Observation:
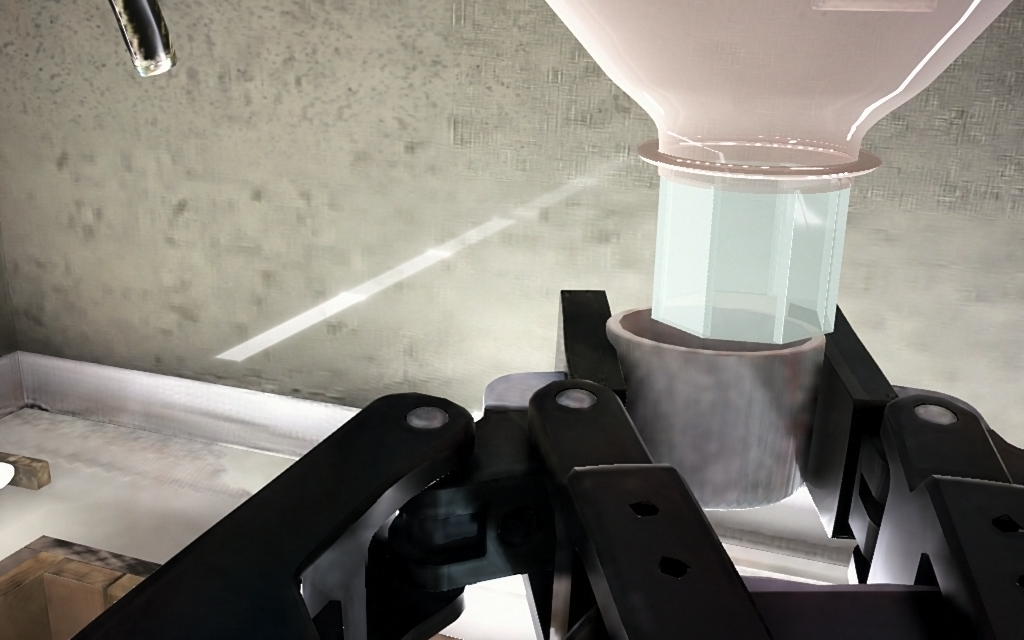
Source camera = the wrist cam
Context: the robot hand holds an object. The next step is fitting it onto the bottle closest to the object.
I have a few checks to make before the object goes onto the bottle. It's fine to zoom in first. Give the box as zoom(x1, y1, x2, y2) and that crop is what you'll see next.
zoom(440, 140, 850, 550)
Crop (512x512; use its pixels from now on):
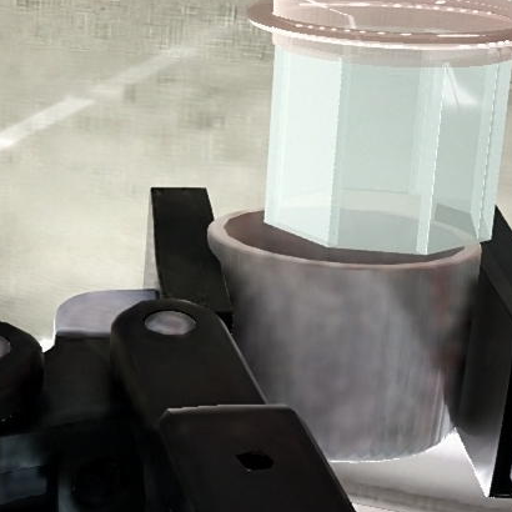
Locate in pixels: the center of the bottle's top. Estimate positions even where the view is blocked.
(374, 217)
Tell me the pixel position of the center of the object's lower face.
(342, 231)
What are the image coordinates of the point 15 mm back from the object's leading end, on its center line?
(332, 350)
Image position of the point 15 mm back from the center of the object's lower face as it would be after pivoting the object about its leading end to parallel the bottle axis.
(333, 348)
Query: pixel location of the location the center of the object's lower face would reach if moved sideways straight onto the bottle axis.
(372, 240)
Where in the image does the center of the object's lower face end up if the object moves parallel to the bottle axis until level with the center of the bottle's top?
(344, 209)
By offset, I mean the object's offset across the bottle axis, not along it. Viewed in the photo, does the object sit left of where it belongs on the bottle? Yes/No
Yes
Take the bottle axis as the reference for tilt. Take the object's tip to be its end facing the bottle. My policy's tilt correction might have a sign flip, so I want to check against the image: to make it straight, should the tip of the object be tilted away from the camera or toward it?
The tip should be tilted toward the camera.
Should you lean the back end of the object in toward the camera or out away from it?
away
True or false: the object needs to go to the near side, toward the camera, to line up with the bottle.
True
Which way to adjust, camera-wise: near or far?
Near.
